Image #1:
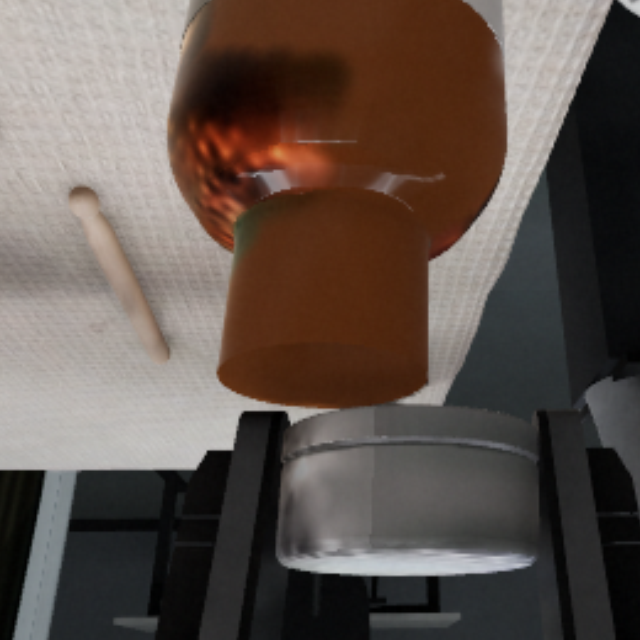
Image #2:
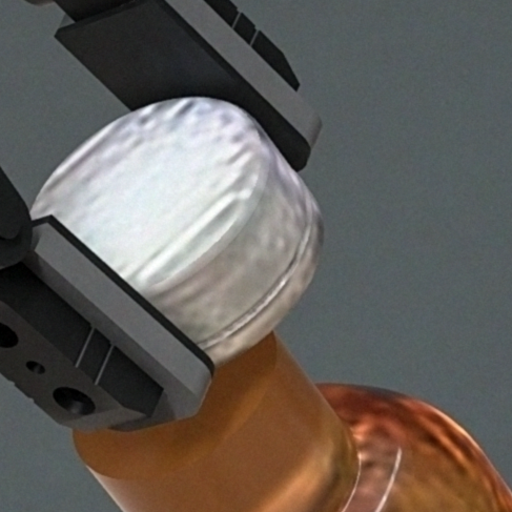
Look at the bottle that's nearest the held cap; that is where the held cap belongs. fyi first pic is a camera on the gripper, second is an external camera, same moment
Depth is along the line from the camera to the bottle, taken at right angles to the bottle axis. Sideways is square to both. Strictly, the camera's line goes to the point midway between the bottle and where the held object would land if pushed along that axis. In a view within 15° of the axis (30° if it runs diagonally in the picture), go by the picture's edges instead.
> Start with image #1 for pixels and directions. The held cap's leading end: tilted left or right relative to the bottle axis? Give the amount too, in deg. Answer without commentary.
Right, 1°
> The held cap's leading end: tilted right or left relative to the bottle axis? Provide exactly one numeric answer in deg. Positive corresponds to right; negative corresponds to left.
1
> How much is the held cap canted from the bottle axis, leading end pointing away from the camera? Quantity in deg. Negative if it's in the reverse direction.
-1
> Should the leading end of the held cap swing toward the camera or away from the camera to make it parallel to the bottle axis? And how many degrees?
Away, 1°
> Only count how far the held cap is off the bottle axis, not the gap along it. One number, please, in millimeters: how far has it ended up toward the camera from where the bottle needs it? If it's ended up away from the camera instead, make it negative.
-2 mm
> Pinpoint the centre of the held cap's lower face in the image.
(411, 436)
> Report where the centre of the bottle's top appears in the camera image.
(323, 379)
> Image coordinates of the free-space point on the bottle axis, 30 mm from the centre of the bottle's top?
(315, 581)
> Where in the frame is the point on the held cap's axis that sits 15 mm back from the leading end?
(411, 536)
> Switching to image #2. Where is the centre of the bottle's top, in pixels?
(173, 389)
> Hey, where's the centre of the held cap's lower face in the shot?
(199, 276)
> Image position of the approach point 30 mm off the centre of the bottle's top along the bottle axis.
(74, 255)
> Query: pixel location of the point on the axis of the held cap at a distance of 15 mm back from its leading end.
(152, 210)
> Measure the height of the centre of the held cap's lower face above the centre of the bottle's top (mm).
9 mm
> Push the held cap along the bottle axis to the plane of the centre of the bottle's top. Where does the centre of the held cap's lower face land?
(227, 315)
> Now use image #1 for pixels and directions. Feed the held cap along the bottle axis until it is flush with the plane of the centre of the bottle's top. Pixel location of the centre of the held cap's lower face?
(410, 383)
